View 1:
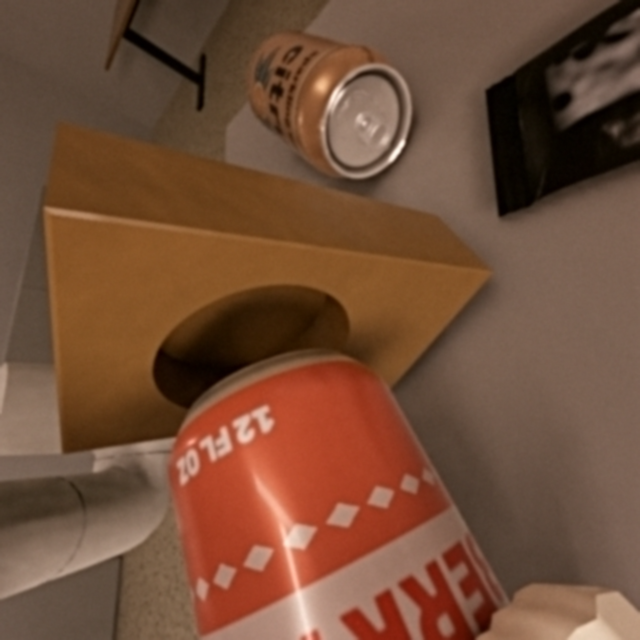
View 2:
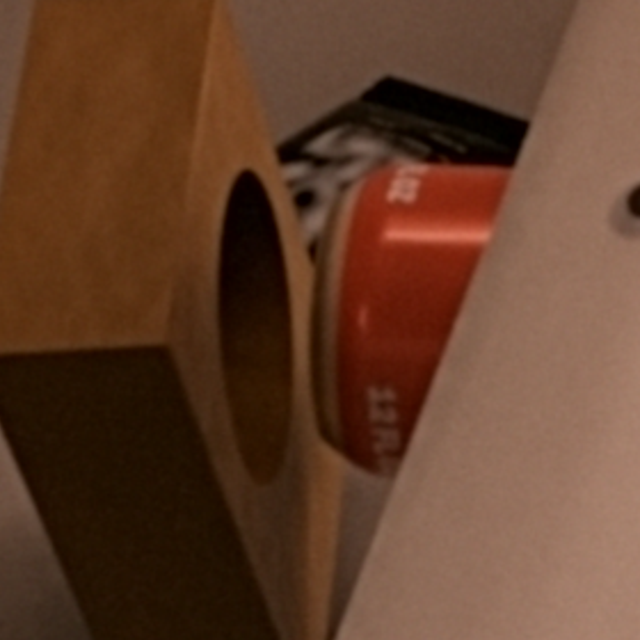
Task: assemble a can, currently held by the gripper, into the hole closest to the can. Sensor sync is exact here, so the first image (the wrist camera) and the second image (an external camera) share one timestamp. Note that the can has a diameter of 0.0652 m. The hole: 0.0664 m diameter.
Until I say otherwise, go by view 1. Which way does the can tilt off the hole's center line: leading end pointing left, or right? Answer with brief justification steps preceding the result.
Leading end at [272, 397]
50 mm back along its center line: [341, 579]
If it were straight, that would be at [335, 583]
The difference has a component of 6.9 px right
At about 4.37 px/mm, that's 6.9 / 4.37 = 1.6 mm
Its rear end leans asin(1.6 / 50) = 2° that way, so its leading end points left
Answer: left
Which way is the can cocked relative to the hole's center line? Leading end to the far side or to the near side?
near side
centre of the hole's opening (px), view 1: [260, 358]
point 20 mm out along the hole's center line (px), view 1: [277, 409]
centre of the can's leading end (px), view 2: [333, 317]
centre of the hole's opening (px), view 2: [257, 328]
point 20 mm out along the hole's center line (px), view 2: [351, 322]
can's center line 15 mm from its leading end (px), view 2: [404, 321]
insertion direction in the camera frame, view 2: [-0.97, 0.06, 0.25]
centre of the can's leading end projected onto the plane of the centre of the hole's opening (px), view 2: [257, 322]
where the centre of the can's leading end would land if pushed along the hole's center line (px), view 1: [258, 356]
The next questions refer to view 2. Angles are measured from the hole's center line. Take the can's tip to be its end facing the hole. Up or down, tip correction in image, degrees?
Down 6°
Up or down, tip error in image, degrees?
Up 6°
